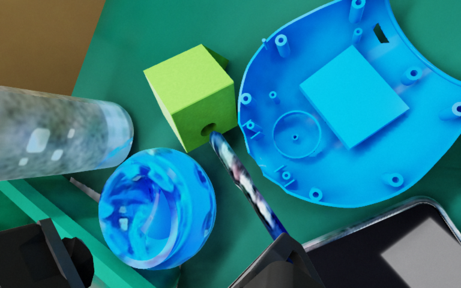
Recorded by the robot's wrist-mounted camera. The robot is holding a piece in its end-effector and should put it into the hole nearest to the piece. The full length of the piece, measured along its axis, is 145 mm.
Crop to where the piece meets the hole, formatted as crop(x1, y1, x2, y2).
crop(150, 90, 250, 190)
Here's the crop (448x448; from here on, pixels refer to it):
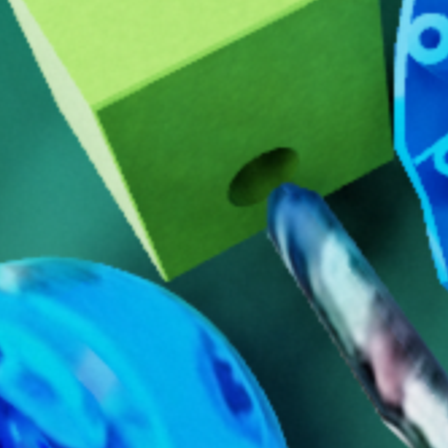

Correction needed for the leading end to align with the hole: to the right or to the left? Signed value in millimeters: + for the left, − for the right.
0.8

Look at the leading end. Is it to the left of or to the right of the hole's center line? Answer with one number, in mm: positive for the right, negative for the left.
0.8

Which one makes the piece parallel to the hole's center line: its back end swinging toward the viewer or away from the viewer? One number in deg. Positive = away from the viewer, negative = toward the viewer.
6

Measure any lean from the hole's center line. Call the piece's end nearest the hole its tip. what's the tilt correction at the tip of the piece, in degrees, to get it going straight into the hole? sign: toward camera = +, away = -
+6°

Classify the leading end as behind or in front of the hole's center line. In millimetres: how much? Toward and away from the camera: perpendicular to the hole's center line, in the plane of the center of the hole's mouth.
3.8 mm behind
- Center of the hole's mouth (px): [263, 177]
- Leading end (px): [280, 194]
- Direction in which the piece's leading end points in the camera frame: [-0.47, -0.68, 0.56]
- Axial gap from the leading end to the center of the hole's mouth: 2.6 mm
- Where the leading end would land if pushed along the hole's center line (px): [273, 184]
